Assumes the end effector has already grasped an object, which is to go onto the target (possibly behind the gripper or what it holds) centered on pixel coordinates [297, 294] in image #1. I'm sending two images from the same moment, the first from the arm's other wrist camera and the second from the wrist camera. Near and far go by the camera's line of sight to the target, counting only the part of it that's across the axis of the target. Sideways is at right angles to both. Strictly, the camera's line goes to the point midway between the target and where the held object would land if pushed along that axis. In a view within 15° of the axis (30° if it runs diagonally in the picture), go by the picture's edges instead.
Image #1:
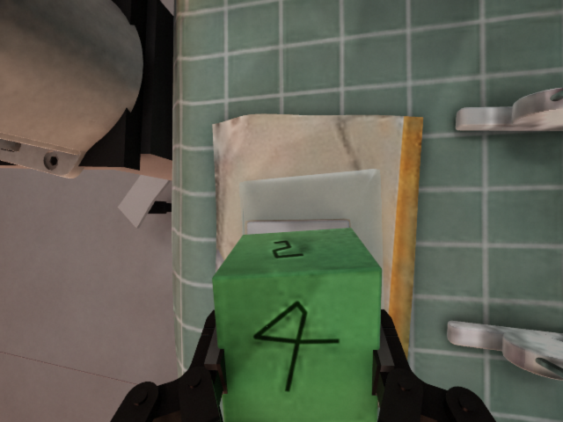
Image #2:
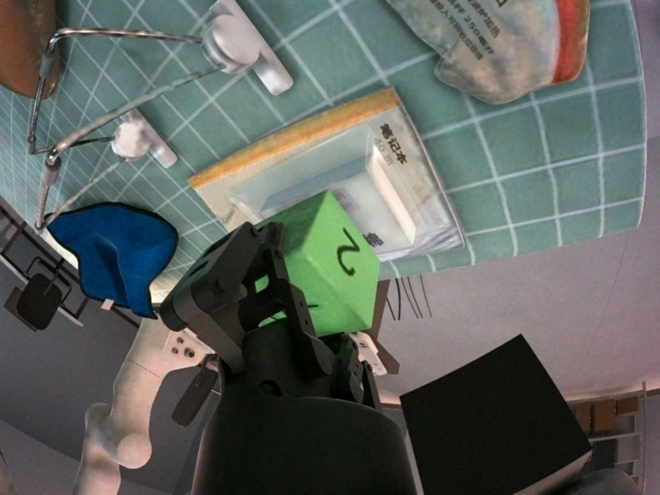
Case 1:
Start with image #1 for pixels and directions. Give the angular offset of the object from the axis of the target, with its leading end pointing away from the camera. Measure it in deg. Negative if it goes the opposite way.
-5.5
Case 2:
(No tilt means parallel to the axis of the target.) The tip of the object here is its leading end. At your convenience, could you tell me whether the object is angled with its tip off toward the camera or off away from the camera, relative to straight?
Toward
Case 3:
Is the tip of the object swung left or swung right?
It's swung left.
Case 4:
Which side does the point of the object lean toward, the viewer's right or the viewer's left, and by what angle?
The viewer's left, 13.3°
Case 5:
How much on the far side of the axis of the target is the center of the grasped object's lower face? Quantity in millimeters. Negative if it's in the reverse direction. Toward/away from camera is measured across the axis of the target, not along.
-10.2
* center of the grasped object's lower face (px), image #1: (297, 285)
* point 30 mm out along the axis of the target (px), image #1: (289, 309)
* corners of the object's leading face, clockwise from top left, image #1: (241, 230), (352, 227), (351, 338), (248, 337)
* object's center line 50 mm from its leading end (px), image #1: (297, 334)
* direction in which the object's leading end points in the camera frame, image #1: [0.06, -0.19, 0.98]
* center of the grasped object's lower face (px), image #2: (314, 242)
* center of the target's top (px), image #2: (333, 227)
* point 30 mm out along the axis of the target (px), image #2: (321, 258)
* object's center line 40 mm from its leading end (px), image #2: (300, 280)
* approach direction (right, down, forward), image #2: [0.28, -0.76, 0.59]
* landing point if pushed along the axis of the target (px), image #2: (320, 228)
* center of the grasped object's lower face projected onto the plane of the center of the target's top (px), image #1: (301, 280)
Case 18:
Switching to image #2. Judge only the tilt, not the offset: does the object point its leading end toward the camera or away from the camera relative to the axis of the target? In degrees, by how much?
away, 14.4 degrees
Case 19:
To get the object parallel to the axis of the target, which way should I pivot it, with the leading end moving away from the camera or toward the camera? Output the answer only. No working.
toward
